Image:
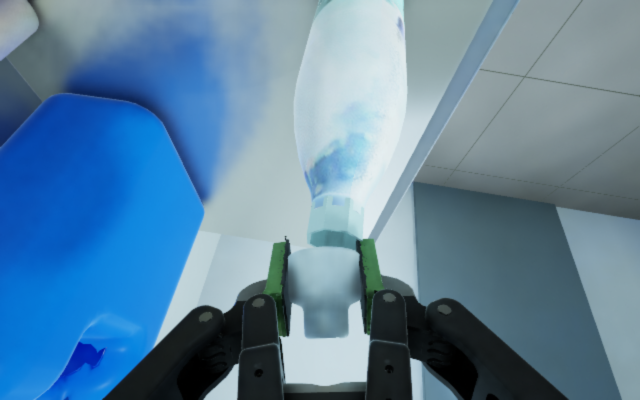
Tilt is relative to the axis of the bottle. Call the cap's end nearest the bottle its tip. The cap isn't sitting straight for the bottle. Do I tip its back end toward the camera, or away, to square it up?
Toward
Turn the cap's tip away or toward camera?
away
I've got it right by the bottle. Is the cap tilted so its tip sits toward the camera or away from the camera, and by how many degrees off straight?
Tip toward the camera, 8°
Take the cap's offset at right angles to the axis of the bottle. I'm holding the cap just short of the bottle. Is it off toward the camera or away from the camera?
It's off toward the camera.
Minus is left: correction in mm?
4.0 mm
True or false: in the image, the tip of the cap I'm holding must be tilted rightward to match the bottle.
True
